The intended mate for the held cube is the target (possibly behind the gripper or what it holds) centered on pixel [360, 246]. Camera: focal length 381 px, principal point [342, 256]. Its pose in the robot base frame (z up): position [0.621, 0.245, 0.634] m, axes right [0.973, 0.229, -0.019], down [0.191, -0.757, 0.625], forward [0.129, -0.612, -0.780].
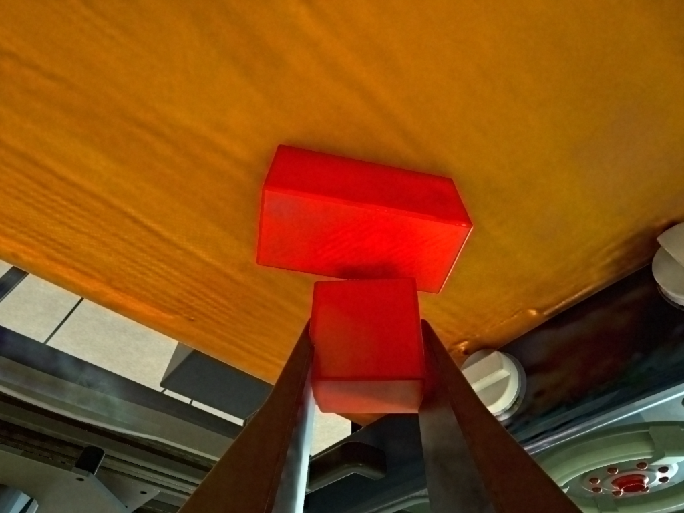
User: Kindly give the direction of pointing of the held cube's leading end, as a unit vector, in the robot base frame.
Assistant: [-0.04, 0.24, -0.97]
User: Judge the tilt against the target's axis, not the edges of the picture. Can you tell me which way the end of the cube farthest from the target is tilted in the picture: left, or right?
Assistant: Left
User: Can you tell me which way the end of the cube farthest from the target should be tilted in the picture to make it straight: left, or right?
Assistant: Right
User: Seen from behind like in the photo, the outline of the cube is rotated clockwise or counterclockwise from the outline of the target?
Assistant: counterclockwise
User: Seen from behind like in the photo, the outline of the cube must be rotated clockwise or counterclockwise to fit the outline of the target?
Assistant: clockwise
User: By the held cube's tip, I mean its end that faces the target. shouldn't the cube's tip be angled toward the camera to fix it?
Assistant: no
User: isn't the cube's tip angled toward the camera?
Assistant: yes
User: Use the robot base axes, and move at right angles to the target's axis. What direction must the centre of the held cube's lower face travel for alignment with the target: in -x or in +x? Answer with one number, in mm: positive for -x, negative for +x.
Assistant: 6.8
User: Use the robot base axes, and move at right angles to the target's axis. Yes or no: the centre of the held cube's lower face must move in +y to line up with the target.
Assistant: yes
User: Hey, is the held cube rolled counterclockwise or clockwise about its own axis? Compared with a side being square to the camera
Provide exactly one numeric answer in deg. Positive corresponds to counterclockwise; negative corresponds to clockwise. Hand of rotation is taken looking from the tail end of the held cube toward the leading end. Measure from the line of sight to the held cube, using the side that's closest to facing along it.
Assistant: 3.0
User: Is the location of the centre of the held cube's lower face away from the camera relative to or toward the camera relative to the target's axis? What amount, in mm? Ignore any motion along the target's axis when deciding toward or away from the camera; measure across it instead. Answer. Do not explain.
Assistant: away, 18.2 mm
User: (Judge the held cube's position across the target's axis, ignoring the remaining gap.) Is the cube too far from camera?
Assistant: Yes
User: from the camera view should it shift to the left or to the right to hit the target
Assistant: to the left
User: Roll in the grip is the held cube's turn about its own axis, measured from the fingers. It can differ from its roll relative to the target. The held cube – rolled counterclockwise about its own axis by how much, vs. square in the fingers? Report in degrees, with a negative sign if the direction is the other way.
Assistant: 6.2
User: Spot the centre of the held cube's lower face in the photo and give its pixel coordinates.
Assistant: [367, 303]
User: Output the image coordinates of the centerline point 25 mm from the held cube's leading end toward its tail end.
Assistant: [367, 382]
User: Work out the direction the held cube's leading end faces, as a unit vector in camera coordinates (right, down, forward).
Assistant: [0.03, -0.79, 0.61]
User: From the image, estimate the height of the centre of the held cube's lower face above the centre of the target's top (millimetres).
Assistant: 6.0 mm
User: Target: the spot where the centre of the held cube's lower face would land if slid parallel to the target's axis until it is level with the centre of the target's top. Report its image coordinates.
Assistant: [366, 290]
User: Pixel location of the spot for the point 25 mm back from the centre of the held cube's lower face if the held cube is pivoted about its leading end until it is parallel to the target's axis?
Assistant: [370, 371]
